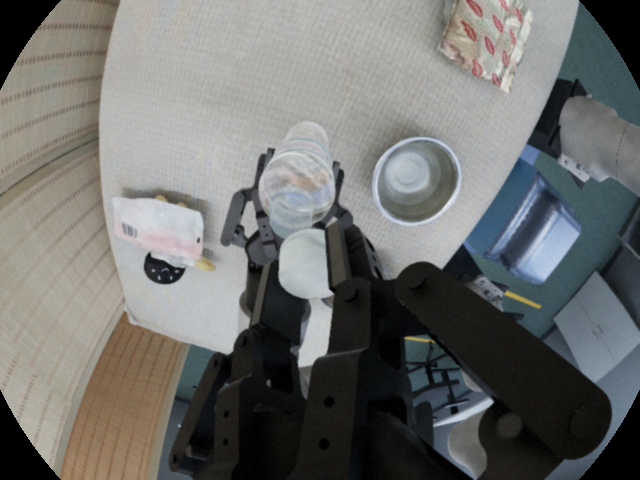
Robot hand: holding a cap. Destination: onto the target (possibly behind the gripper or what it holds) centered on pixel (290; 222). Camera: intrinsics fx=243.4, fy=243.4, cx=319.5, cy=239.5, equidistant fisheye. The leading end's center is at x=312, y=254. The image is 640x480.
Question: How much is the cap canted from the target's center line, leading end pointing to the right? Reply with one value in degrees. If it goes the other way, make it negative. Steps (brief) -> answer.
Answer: Leading end at x=312, y=254
10 mm back along its center line: x=312, y=269
If it were straight, that would be at x=311, y=268
The difference has a component of 1.1 px to the right
At about 2.25 px/mm, that's 1.1 / 2.25 = 0.5 mm
Its back end leans asin(0.5 / 10) = 3° that way, so its leading end points to the left
Final answer: -3

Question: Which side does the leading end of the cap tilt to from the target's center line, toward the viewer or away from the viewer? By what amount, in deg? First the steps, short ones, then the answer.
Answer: Leading end at x=312, y=254
10 mm back along its center line: x=312, y=269
If it were straight, that would be at x=311, y=268
The difference has a component of 1.2 px away from the viewer
At about 1.65 px/mm, that's 1.2 / 1.65 = 0.7 mm
Its back end leans asin(0.7 / 10) = 4° that way, so its leading end points toward the viewer
Final answer: Toward, 4°

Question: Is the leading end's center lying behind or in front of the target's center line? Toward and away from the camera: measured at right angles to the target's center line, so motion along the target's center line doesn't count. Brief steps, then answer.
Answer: Leading end at x=312, y=254, target at x=290, y=222
Gap along the axis ≈ 31.0 mm
Pushed straight on, it lands at x=313, y=220
Its miss has a component of 4.9 px toward the viewer
Scale that way ≈ 1.46 px/mm
Offset = 4.9 / 1.46 = 3.4 mm
Final answer: In front

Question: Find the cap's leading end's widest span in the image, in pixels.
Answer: 64 px

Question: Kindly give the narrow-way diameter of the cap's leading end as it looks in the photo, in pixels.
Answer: 47 px

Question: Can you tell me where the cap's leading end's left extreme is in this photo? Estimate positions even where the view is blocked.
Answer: x=279, y=252

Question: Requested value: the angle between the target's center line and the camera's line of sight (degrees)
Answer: 33°
